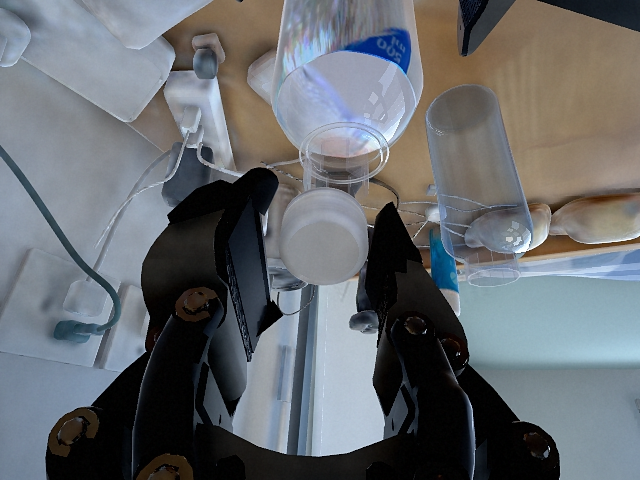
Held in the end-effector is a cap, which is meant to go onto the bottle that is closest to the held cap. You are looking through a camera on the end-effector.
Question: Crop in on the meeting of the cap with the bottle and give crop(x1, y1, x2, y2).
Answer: crop(260, 150, 420, 310)
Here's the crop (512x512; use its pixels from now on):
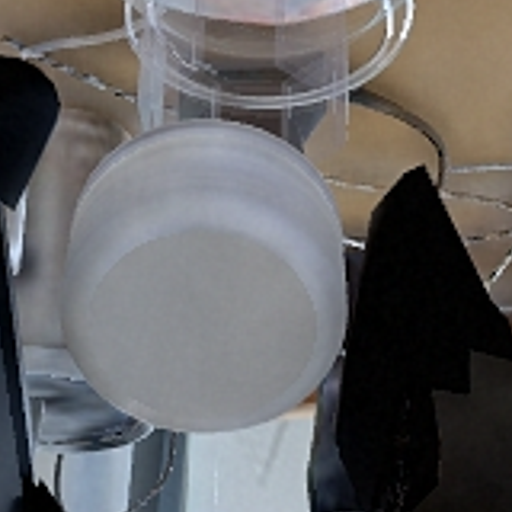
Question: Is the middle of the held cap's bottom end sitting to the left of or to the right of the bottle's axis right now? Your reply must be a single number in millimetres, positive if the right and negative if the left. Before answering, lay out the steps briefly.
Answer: Leading end at (206, 239), bottle at (243, 125)
Gap along the axis ≈ 11.6 mm
Pushed straight on, it lands at (210, 152)
Its miss has a component of 31.6 px to the left
Scale that way ≈ 8.82 px/mm
Offset = 31.6 / 8.82 = 3.6 mm
So: -3.6
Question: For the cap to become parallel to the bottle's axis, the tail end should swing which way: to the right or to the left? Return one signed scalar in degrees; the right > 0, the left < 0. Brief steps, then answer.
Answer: Leading end at (206, 239)
10 mm back along its center line: (204, 288)
If it were straight, that would be at (202, 320)
The difference has a component of 0.4 px to the right
At about 9.46 px/mm, that's 0.4 / 9.46 = 0.0 mm
Its tail end leans asin(0.0 / 10) = 0° that way
So: 0
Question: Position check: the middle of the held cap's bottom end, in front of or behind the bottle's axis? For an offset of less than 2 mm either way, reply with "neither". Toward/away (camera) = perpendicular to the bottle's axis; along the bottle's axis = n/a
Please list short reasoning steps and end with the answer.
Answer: Leading end at (206, 239), bottle at (243, 125)
Gap along the axis ≈ 11.6 mm
Pushed straight on, it lands at (210, 152)
Its miss has a component of 28.3 px away from the viewer
Scale that way ≈ 5.04 px/mm
Offset = 28.3 / 5.04 = 5.6 mm
So: Behind
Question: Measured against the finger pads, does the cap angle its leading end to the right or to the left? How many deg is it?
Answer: 0°
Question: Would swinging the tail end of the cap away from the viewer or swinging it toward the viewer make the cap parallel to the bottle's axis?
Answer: Away
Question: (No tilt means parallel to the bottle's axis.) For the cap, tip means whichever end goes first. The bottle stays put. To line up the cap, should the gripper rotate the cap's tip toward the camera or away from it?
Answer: Rotate the tip 29° toward the camera.
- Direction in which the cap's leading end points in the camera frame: [0.04, -0.55, 0.84]
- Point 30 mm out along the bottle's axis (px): (235, 372)
